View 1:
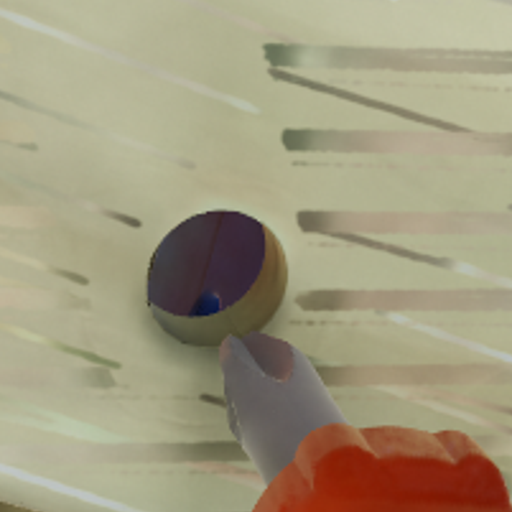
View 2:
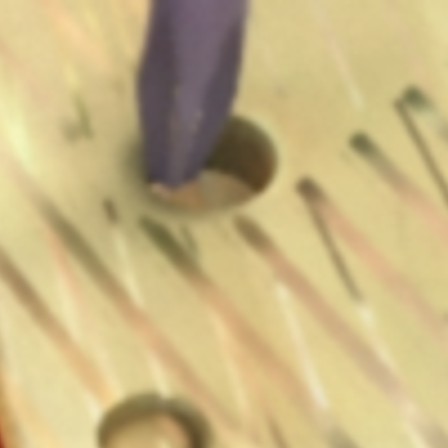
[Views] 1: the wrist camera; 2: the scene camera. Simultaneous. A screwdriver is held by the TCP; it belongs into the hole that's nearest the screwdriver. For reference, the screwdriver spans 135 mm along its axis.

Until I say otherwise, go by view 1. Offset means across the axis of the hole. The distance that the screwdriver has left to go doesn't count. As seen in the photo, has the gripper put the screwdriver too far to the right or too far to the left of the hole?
It has put it too far to the right.
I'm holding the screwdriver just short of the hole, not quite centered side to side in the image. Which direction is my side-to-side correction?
Leftward.
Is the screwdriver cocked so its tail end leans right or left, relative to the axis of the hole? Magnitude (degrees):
left, 2 degrees
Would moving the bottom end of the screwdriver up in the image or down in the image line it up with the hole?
up
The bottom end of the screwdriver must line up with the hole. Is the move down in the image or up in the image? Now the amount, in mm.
up, 7.0 mm
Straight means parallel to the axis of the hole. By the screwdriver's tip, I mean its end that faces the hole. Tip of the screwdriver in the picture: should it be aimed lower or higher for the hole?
higher
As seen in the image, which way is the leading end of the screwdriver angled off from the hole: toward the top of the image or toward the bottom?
bottom
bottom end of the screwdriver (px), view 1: (242, 352)
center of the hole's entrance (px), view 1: (217, 280)
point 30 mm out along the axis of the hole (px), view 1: (291, 392)
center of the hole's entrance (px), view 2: (208, 158)
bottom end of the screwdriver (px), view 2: (171, 178)
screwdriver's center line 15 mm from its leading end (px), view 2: (190, 62)
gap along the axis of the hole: 2.8 mm
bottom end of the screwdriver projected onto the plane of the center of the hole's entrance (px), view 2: (169, 197)
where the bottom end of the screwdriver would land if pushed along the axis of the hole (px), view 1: (236, 342)
